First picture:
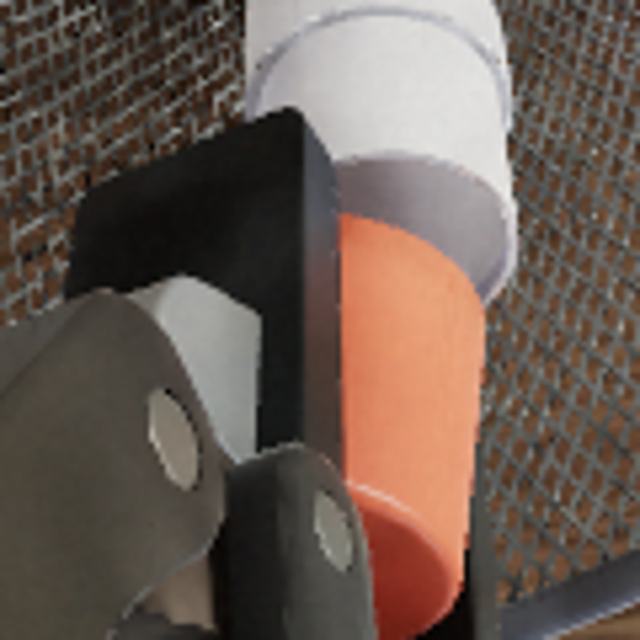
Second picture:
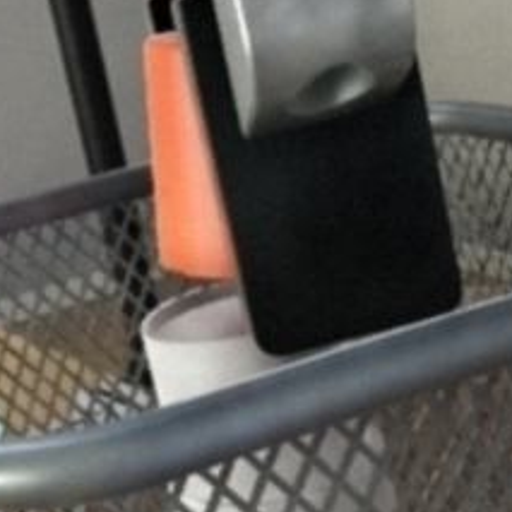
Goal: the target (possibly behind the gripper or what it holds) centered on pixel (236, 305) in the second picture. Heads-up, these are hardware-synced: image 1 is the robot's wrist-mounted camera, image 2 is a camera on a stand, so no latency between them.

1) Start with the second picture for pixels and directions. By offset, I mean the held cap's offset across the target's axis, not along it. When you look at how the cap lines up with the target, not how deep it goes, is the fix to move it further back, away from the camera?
No
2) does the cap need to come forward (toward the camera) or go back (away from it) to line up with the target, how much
forward, 1.0 mm
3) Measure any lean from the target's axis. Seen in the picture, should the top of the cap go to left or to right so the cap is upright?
left
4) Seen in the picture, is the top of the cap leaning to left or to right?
right
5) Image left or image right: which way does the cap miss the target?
Image right
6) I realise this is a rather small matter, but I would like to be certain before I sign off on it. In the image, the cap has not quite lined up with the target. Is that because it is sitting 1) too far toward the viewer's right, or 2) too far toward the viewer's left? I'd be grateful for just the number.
1
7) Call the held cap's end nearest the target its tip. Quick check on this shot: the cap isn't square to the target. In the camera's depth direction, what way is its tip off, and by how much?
Toward the camera, 2°
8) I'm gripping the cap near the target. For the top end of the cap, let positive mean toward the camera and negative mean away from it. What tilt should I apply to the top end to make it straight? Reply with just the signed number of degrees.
2
